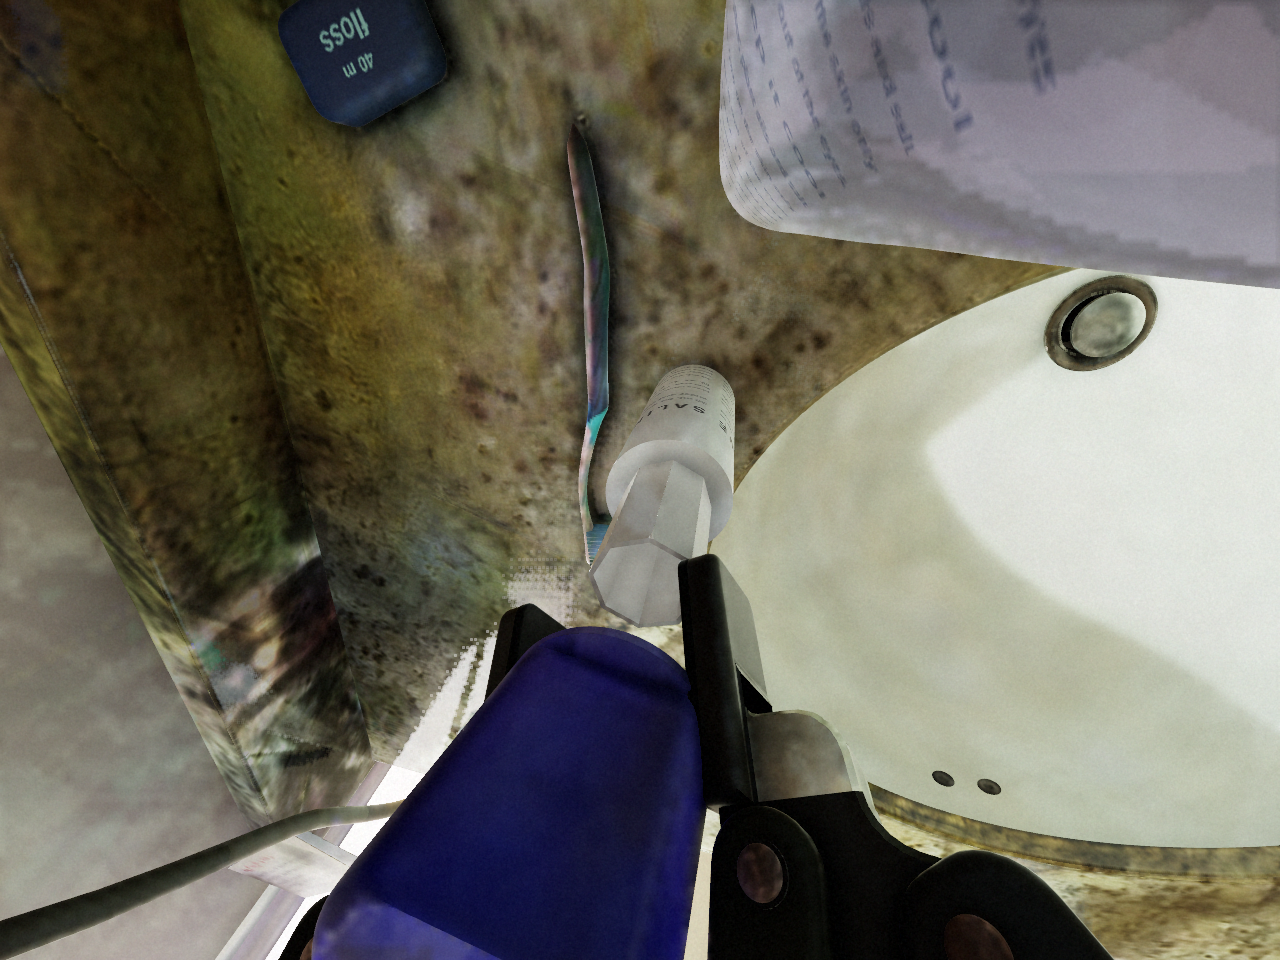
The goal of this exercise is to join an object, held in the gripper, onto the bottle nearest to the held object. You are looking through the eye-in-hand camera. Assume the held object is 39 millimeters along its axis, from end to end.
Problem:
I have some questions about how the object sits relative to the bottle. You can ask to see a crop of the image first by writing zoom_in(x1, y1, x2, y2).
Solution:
zoom_in(290, 350, 900, 960)
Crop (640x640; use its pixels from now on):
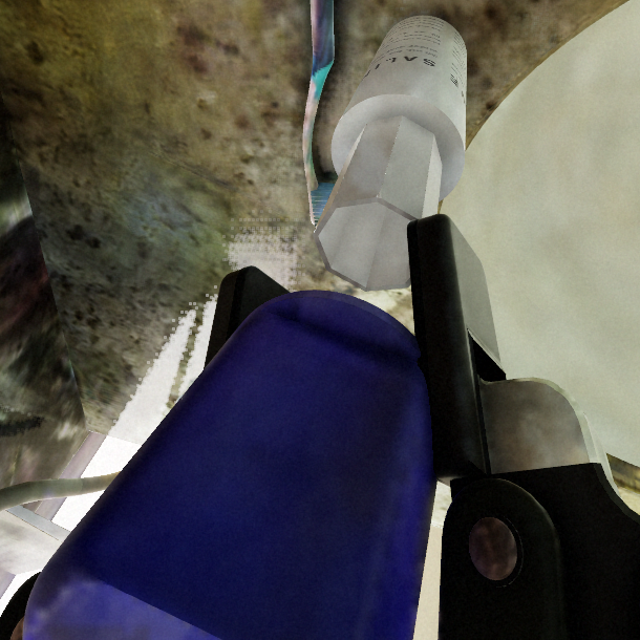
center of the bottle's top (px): (371, 247)
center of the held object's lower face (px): (331, 393)
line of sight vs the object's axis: 43°
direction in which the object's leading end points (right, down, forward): [0.24, -0.21, 0.95]
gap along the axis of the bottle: 27.2 mm
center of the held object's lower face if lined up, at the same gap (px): (338, 366)
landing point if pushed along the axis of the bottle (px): (364, 271)
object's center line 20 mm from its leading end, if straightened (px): (289, 546)
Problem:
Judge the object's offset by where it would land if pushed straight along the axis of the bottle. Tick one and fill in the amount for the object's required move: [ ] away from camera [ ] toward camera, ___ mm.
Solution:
Toward camera, 6.6 mm
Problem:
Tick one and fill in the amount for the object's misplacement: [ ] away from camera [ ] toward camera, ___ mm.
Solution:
Away from camera, 6.6 mm
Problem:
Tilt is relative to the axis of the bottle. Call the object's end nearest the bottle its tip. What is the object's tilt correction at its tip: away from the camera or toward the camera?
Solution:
The tip needs 13° toward the camera.
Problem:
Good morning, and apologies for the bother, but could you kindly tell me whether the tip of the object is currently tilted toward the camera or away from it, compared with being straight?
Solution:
Away
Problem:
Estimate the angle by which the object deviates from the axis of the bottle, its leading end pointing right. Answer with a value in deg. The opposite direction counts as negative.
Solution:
7
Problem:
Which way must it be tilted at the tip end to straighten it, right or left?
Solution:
left
